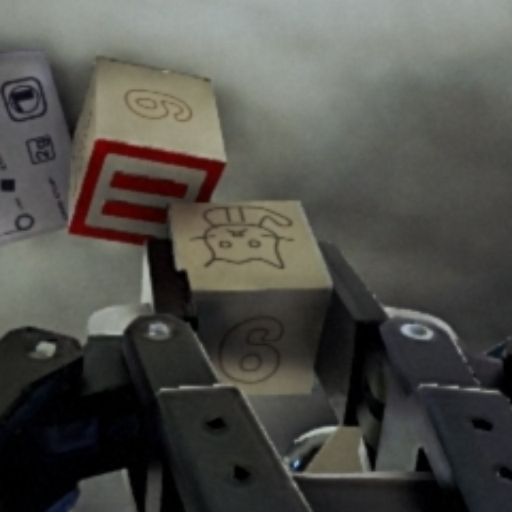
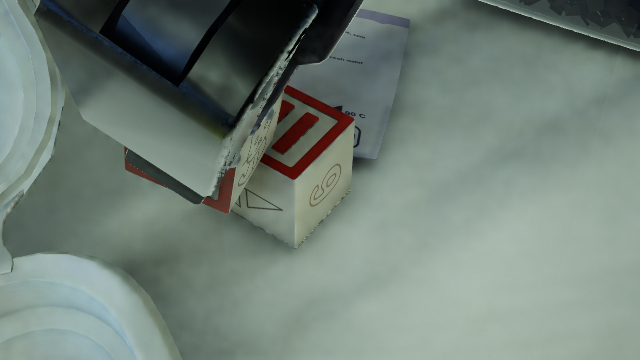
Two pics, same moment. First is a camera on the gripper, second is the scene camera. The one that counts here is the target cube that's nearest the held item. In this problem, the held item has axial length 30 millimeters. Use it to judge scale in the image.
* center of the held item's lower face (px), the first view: (228, 253)
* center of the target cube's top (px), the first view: (144, 200)
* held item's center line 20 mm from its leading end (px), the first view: (242, 311)
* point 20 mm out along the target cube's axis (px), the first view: (148, 268)
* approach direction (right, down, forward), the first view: [-0.02, -0.66, 0.75]
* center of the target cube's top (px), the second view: (283, 125)
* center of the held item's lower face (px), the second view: (202, 152)
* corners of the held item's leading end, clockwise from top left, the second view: (178, 95), (274, 136), (228, 214), (124, 169)
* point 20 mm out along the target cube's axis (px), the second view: (282, 70)
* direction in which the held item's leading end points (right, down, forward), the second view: [-0.18, 0.60, 0.78]
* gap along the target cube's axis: 2.6 mm
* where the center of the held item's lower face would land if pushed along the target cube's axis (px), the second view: (203, 159)
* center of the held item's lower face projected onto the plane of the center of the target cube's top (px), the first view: (227, 245)
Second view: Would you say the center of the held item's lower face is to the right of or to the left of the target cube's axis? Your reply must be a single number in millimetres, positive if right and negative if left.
-22.6
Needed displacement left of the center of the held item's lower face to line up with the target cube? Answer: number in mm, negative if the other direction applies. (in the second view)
-22.6
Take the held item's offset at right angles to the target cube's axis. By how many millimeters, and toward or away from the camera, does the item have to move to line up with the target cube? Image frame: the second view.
10.7 mm away from the camera.
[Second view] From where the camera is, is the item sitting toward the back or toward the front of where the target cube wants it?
front
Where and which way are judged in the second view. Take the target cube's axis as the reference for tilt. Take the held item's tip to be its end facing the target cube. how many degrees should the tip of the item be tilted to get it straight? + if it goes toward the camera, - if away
+4.7°
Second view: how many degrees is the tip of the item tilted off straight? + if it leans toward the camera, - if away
-4.7°
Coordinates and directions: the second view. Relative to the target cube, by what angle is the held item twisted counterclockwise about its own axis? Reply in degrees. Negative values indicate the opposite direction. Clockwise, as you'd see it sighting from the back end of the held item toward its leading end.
14.6
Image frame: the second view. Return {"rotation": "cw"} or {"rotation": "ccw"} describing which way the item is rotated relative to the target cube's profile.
{"rotation": "ccw"}
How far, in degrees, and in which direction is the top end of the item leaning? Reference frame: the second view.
8.6° to the right
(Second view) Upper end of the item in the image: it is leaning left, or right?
right
